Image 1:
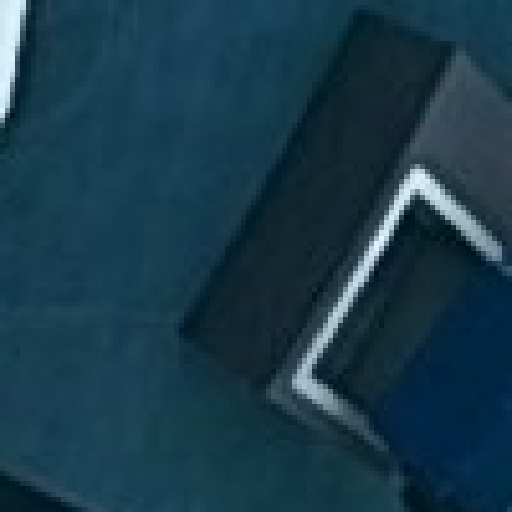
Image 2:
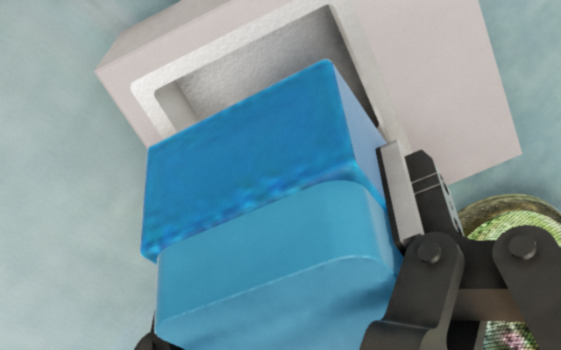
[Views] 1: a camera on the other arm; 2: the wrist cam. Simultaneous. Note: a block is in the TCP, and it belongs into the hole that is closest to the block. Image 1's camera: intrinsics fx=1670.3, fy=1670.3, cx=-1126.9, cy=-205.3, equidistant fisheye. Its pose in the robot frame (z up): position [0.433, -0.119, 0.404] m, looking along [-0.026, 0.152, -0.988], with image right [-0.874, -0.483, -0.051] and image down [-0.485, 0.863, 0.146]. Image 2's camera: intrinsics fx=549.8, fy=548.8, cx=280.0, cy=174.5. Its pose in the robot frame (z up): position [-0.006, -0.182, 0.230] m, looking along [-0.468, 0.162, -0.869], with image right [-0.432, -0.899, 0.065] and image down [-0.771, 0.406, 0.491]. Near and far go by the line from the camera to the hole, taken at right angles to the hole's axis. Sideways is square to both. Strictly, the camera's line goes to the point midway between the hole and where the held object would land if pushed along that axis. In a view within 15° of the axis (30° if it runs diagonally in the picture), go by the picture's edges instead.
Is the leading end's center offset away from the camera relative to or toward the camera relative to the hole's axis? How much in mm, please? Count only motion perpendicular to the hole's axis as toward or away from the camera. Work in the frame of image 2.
0.5 mm away
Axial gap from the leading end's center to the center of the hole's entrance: 21.3 mm
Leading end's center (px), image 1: [443, 344]

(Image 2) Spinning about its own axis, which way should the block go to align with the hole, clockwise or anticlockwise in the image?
It should go clockwise.

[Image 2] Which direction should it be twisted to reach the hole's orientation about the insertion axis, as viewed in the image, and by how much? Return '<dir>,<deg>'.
clockwise,6

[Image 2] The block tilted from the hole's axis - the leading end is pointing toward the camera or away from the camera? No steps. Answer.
Toward

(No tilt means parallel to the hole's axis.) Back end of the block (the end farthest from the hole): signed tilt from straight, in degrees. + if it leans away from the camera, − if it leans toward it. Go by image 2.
22°
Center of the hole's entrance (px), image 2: [282, 130]
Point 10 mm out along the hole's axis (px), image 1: [423, 327]
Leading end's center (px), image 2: [284, 159]
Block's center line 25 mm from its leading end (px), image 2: [292, 223]
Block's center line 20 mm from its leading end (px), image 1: [483, 381]
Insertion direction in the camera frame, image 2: [-0.06, -0.49, 0.87]
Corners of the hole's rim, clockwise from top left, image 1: [414, 187], [490, 260], [389, 434], [307, 374]
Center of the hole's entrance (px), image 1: [404, 316]
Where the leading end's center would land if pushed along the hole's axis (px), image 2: [279, 132]
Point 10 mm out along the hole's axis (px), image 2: [284, 142]
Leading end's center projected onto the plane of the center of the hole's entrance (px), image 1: [402, 319]

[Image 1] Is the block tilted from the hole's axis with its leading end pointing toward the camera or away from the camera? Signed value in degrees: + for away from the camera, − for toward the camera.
-21

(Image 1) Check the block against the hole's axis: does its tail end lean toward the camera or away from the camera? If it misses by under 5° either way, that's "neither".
Away
